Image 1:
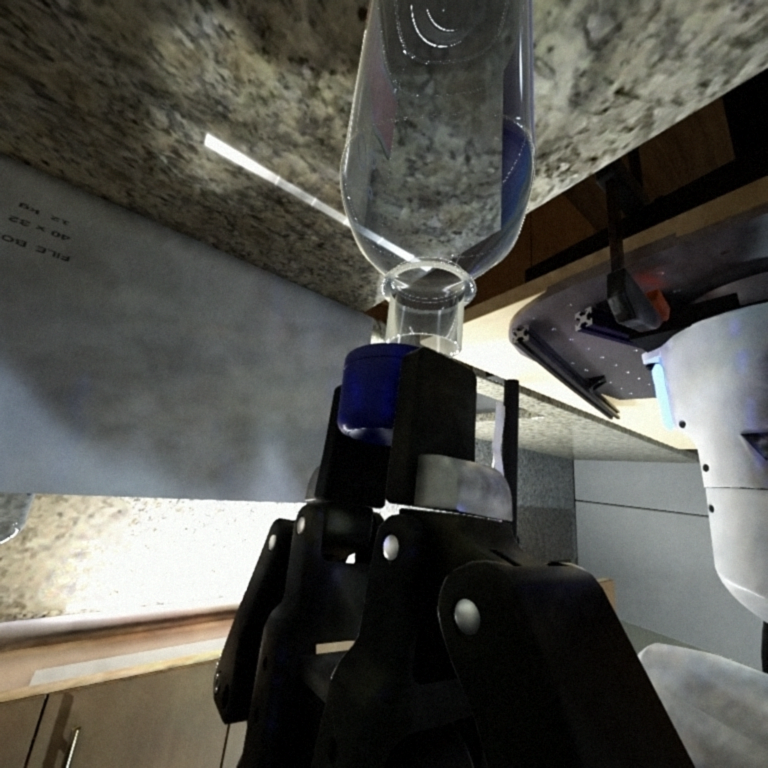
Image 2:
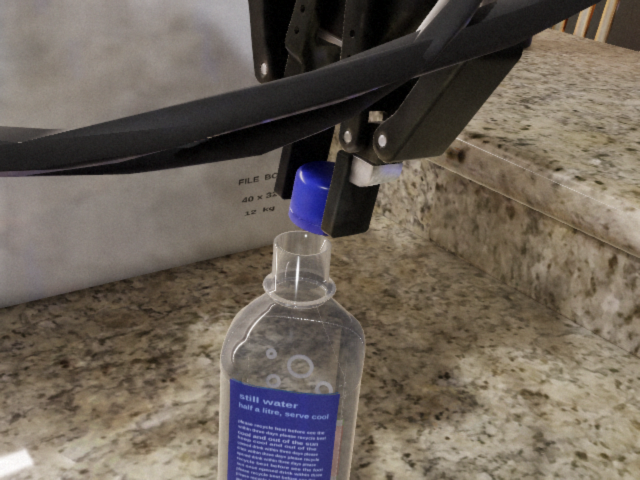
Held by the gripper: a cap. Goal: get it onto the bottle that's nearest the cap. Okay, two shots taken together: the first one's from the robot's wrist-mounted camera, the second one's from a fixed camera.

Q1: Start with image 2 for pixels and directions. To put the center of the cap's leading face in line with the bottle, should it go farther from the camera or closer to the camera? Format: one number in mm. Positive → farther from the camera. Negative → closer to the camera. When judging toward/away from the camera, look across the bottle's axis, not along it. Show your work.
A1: Image 2: leading end at (323, 219), bottle at (302, 243)
Image 1: leading end at (394, 366), bottle at (422, 347)
Let g be the gap along the axis, d the offset away from image 2's camera, and s the offset to the right in image 2
s ≈ 7.9 mm
In image 2 it looks 11.1 mm out along the axis: 0.9 g + 0.44 d - 0.01 s = 11.1
In image 1 it looks -8.0 mm across the axis (right is positive): -0.98 d - 0.18 s = -8.0
Solving: g = 9.1 mm, d = 6.7 mm
Answer: -6.7
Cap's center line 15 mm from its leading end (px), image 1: (390, 413)
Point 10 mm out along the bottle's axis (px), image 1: (420, 376)
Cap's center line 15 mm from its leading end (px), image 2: (329, 188)
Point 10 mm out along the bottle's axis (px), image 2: (304, 222)
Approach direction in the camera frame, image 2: [-0.08, 0.90, 0.44]
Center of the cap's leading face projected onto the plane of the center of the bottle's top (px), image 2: (321, 238)
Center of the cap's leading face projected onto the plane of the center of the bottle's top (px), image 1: (397, 338)
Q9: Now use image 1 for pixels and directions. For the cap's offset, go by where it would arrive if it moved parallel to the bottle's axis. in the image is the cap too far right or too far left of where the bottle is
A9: too far left
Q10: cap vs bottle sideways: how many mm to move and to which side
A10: 8.3 mm, right
